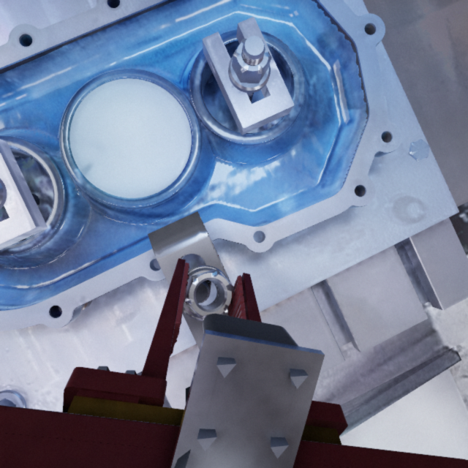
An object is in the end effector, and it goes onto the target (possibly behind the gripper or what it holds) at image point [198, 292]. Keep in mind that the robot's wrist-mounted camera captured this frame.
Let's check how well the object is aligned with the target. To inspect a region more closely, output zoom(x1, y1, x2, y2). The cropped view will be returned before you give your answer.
zoom(150, 230, 250, 330)
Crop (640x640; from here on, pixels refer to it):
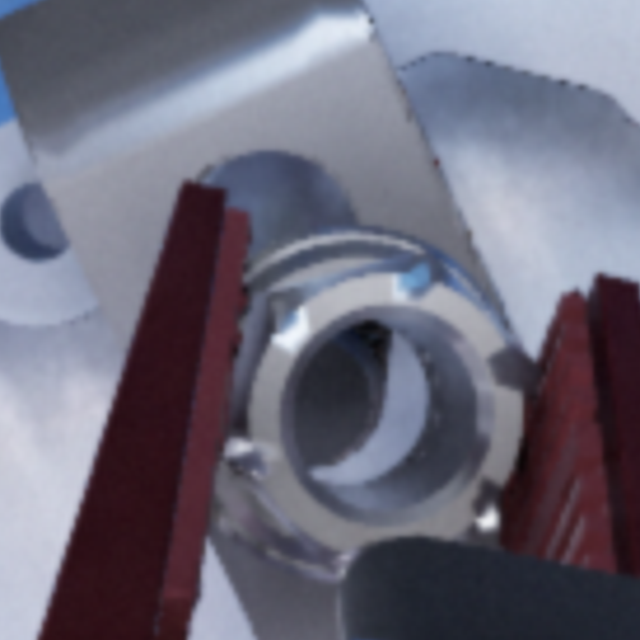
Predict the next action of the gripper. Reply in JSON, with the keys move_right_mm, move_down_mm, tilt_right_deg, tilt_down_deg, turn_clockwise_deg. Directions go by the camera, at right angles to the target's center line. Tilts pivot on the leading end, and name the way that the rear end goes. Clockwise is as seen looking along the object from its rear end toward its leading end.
{"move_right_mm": -4.2, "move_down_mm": 2.2, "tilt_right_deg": -10, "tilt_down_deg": 8, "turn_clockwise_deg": 0}
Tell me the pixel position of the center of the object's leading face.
(347, 399)
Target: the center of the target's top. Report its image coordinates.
(308, 400)
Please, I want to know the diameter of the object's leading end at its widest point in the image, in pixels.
354 px
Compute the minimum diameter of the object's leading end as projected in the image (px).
339 px
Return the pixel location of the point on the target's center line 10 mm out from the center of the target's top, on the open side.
(302, 421)
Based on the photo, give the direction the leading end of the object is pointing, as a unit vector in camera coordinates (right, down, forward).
[-0.23, 0.14, 0.96]
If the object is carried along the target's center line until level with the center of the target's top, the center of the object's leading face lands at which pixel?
(351, 377)
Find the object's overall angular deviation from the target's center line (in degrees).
13°
